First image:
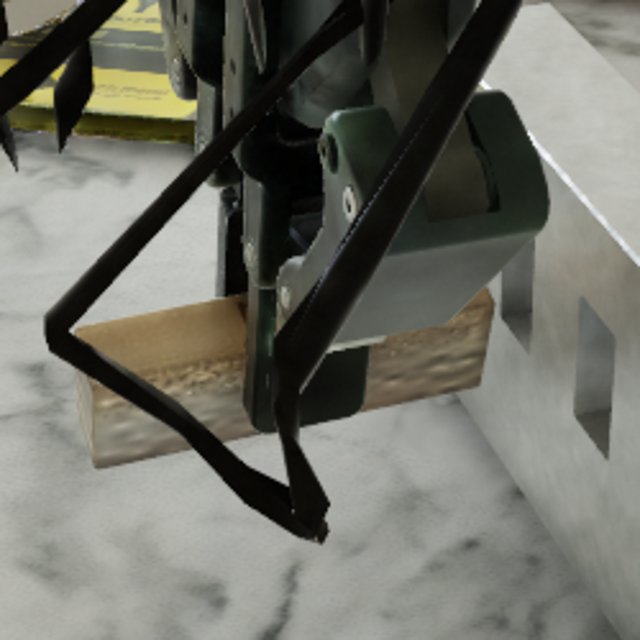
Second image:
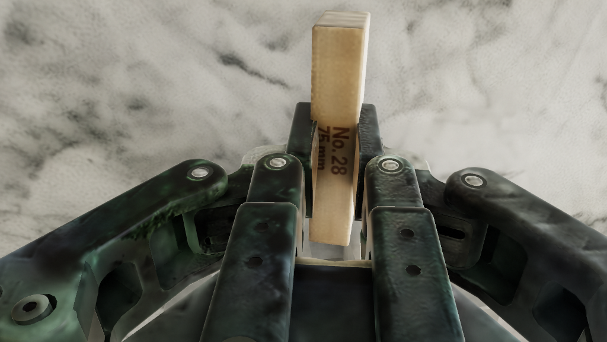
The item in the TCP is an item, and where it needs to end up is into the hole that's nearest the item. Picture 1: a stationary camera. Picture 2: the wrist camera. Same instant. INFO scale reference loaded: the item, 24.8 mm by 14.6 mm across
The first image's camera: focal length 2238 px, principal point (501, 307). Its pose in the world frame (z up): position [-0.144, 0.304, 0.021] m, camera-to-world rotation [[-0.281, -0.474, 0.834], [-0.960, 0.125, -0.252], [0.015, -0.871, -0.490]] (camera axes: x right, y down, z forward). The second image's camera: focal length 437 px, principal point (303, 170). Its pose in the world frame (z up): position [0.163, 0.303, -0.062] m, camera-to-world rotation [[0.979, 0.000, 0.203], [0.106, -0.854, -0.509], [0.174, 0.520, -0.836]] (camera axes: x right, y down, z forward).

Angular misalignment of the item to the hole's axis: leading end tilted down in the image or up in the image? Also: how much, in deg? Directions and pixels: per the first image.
up, 1°
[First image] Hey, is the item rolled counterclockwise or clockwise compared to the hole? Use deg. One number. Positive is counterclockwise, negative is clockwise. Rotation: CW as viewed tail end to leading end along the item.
-19
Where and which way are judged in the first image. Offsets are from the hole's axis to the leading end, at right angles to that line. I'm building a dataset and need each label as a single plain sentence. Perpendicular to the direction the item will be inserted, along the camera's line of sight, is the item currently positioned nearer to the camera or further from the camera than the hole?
It is positioned further from the camera.
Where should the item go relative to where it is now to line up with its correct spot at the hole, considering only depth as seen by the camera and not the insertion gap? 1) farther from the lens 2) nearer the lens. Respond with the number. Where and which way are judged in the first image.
2
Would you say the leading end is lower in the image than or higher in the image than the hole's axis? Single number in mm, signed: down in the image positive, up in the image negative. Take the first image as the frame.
6.1
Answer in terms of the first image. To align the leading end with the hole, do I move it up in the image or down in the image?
up
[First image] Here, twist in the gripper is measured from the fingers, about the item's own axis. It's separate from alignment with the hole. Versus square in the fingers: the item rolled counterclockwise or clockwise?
clockwise
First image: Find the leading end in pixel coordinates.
(476, 318)
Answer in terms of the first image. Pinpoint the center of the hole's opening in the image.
(517, 278)
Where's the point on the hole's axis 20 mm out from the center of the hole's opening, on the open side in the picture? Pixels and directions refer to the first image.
(416, 295)
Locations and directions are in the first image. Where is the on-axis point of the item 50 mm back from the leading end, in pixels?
(219, 371)
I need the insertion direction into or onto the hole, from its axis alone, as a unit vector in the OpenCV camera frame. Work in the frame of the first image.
[0.93, -0.17, 0.33]
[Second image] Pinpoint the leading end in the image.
(332, 223)
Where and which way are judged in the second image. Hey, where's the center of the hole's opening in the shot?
(332, 253)
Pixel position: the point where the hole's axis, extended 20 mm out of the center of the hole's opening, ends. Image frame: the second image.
(335, 210)
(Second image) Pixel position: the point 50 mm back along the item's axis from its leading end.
(339, 98)
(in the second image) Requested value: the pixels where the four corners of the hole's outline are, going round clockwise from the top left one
(306, 233), (345, 230), (361, 277), (317, 281)
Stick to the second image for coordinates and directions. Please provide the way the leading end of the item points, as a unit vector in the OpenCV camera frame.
[-0.01, 0.86, 0.50]
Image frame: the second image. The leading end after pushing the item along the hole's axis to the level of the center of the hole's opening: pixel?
(331, 239)
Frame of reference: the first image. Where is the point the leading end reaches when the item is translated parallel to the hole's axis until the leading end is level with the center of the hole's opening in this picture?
(513, 311)
